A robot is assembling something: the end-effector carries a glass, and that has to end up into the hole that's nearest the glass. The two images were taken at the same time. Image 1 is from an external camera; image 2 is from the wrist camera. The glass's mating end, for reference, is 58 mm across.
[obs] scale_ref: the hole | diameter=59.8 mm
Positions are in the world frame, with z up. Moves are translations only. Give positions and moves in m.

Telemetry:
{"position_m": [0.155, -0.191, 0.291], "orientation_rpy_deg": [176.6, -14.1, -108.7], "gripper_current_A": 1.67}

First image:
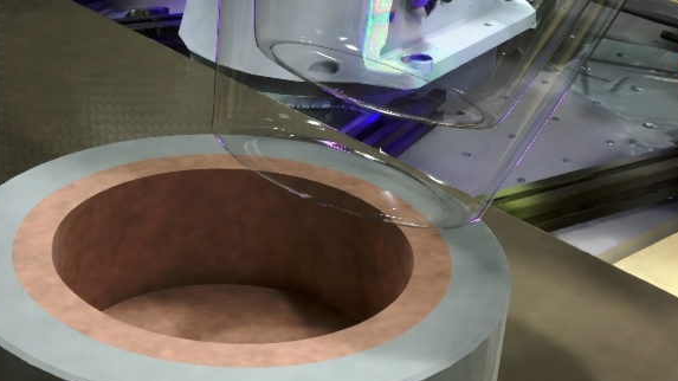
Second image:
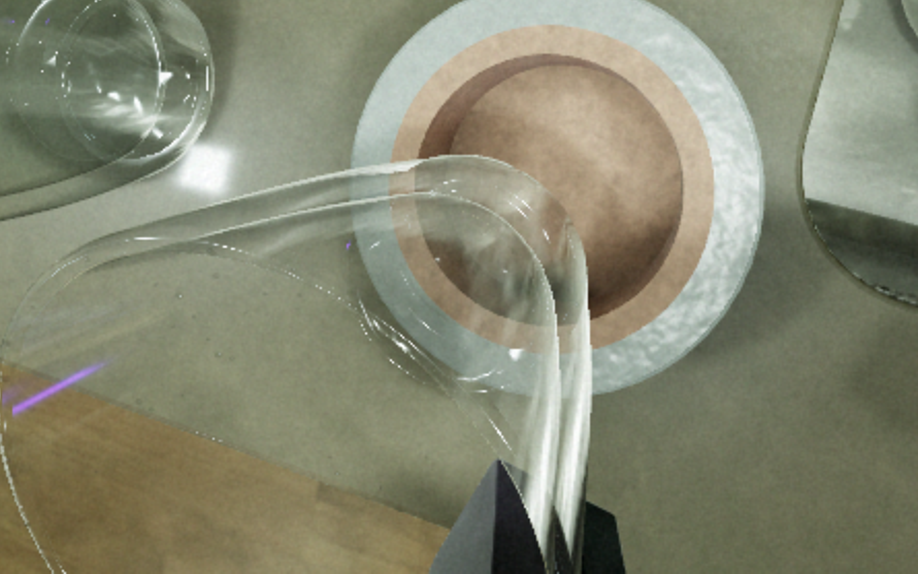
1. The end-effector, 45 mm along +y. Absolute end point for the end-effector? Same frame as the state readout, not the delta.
[0.155, -0.146, 0.291]
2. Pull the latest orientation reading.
[176.6, -14.1, -108.7]
